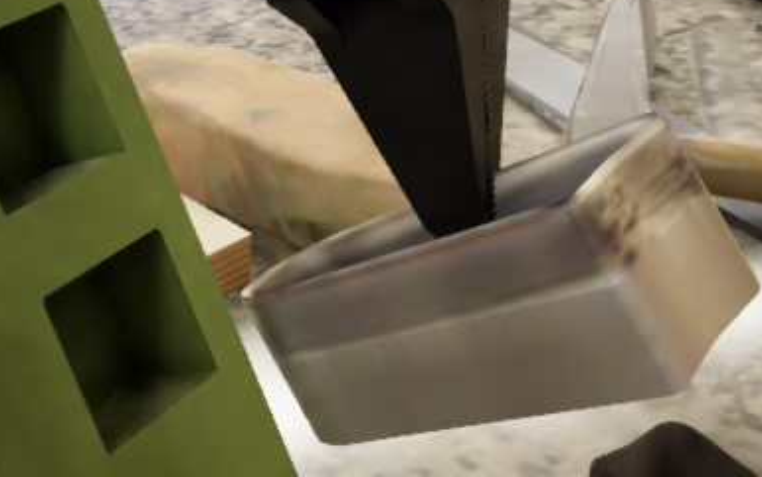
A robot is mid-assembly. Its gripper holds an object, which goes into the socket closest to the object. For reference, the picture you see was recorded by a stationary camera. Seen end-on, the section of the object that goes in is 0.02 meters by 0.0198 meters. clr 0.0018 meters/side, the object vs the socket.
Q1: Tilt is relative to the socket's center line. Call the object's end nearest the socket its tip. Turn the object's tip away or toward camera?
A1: toward

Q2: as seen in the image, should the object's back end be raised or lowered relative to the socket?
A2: it should be lowered.

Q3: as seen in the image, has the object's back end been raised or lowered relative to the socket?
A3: it's been raised.

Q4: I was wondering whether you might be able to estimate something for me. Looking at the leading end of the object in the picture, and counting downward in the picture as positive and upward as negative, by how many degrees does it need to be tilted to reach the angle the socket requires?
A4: -8.4°

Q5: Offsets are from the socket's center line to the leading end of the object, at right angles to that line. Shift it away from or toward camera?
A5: Toward

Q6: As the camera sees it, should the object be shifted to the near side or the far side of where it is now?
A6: the near side

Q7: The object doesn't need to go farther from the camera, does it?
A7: No, it doesn't.

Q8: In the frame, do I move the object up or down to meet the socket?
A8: up

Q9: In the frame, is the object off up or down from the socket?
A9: down

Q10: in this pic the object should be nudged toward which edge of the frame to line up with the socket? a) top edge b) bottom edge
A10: a
